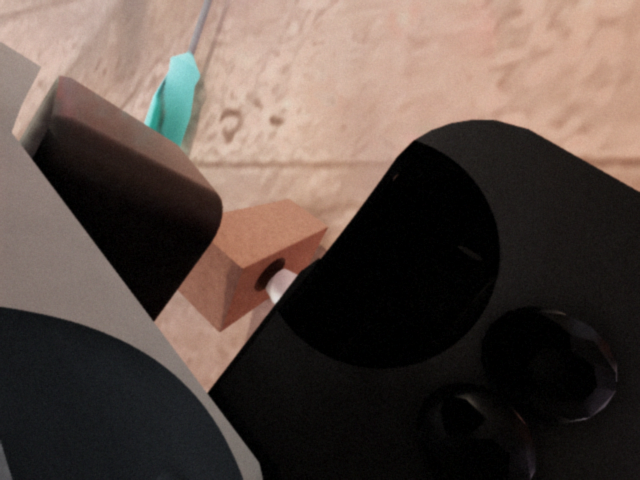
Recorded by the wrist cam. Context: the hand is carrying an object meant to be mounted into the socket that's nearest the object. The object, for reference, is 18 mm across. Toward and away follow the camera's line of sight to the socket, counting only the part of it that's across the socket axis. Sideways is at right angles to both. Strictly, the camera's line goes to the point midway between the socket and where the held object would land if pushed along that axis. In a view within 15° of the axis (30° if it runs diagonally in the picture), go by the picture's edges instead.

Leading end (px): [276, 279]
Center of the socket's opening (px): [270, 274]
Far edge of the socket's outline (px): [275, 279]
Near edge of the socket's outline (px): [264, 269]
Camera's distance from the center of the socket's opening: 12.5 cm
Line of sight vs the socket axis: 71°
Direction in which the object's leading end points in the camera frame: [-0.75, -0.60, 0.28]
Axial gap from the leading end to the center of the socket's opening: 4 mm
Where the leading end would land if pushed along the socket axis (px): [270, 274]
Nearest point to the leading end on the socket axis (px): [276, 279]
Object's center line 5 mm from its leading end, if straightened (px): [283, 285]
